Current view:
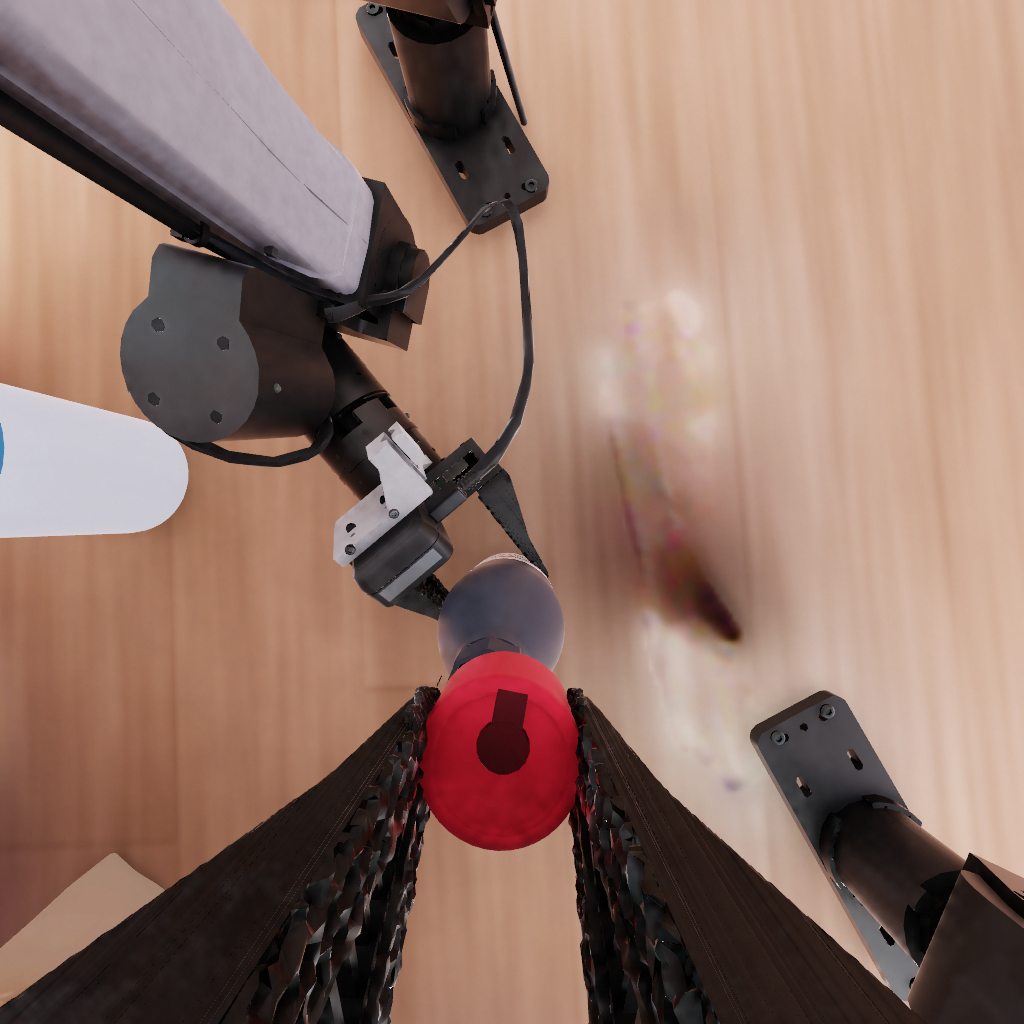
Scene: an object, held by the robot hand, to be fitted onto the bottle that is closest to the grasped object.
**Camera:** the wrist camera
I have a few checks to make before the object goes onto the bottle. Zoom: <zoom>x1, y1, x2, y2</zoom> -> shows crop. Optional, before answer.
<zoom>380, 540, 640, 800</zoom>
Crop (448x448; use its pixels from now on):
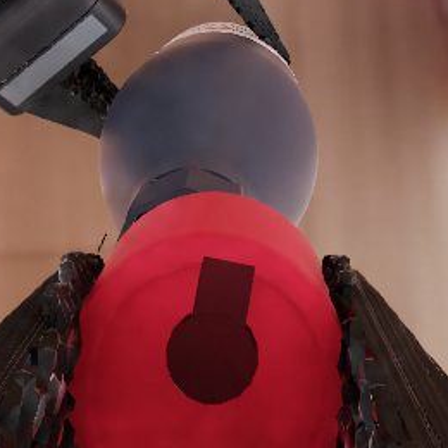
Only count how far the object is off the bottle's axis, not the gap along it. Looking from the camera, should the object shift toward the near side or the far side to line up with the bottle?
Far side
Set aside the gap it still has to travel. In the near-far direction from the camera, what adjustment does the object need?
Move it farther from the camera.
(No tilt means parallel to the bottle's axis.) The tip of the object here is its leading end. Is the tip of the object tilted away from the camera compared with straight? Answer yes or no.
yes
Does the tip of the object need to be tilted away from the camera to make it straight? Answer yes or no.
no
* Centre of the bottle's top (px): (184, 266)
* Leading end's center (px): (213, 310)
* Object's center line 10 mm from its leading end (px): (210, 346)
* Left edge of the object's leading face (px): (98, 290)
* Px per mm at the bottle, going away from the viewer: 6.0
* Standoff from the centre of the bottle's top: 24.3 mm
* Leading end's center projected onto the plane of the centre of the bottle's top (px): (220, 243)
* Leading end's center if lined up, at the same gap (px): (169, 339)
